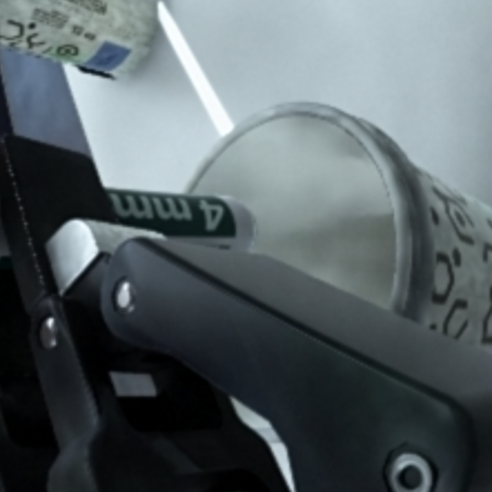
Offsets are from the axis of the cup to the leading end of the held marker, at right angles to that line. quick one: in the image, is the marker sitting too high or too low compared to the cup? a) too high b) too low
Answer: a
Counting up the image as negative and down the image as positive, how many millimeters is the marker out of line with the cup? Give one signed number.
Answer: -8 mm
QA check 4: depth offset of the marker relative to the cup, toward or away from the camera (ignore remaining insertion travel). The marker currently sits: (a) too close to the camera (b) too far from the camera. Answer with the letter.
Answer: b
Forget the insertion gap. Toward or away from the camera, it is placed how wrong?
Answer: Too far away from the camera
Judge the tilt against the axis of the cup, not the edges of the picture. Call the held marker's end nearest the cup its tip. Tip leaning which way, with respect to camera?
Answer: Away from the camera.
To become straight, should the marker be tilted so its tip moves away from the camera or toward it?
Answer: It should be tilted so its tip moves toward the camera.
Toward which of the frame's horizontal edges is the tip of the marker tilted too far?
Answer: Toward the top edge
